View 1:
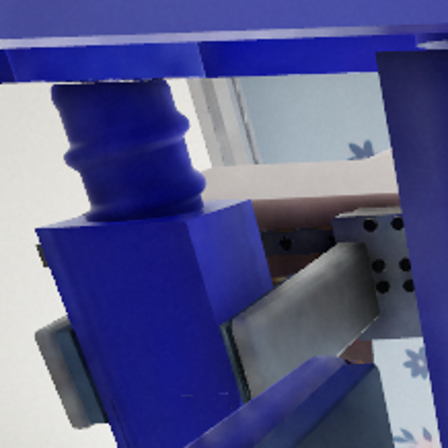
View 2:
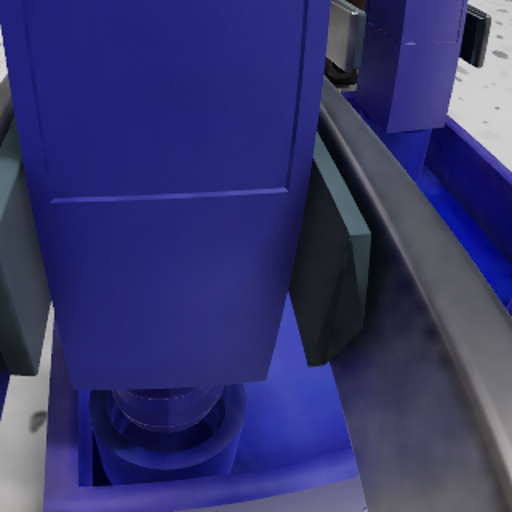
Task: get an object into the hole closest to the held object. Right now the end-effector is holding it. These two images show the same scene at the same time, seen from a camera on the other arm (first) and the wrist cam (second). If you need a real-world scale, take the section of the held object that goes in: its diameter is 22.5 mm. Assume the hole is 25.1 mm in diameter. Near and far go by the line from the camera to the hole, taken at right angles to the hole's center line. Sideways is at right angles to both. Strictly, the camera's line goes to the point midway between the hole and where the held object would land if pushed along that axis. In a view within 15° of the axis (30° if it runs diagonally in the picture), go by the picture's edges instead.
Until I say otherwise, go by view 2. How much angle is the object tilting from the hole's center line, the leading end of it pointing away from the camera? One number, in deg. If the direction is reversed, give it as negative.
0
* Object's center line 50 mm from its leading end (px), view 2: (164, 205)
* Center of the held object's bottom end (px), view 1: (109, 82)
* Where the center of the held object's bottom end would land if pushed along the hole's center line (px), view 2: (165, 393)
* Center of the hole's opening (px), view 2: (167, 400)
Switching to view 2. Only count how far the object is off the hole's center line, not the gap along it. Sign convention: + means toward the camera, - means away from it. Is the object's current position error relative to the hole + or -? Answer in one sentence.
The error is -.
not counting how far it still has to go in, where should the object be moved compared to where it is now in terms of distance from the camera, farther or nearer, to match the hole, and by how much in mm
nearer, 1.8 mm
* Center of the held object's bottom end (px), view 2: (165, 392)
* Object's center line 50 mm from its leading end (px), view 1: (185, 322)
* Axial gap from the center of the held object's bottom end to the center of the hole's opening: 0.5 mm
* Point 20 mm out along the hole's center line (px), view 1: (146, 182)
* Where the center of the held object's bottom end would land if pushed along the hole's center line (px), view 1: (109, 79)
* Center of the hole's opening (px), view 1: (115, 79)
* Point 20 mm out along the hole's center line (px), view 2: (166, 344)
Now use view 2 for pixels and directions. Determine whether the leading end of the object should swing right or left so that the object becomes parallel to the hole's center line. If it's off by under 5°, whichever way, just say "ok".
ok
